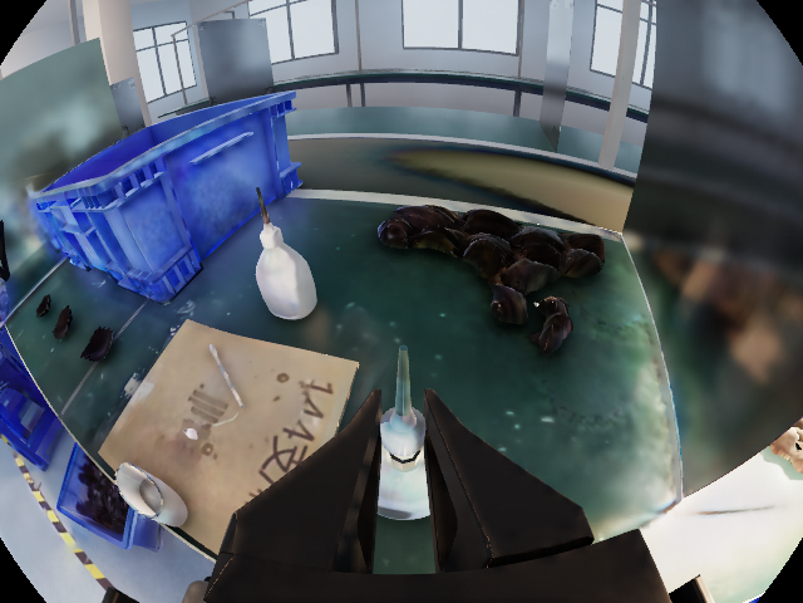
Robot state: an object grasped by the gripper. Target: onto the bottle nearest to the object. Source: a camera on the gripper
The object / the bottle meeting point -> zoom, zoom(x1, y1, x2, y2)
zoom(320, 370, 450, 500)
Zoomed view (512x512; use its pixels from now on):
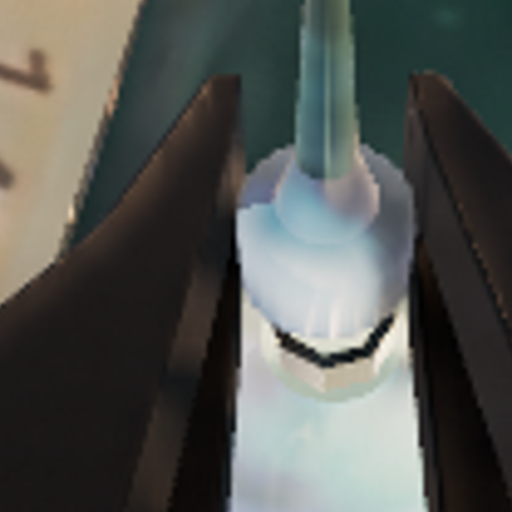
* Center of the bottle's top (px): [331, 307]
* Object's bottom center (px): [325, 265]
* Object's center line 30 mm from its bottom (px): [326, 67]
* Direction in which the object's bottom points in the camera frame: [0.00, 0.81, 0.59]
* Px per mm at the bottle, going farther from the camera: 9.8
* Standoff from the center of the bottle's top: 3.1 mm
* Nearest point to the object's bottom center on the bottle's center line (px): [331, 296]
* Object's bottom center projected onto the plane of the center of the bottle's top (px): [326, 277]
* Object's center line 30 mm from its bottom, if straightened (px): [317, 114]

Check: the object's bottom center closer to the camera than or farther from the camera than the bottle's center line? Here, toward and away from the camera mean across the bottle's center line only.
Farther

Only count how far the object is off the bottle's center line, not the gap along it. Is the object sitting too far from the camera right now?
Yes

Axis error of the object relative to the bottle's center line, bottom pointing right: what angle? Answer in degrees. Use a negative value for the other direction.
-1.5

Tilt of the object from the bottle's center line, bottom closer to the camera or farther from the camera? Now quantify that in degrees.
Closer, 7.8°

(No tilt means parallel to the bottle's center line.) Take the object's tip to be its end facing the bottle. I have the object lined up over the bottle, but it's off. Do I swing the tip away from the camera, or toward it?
Away from the camera.
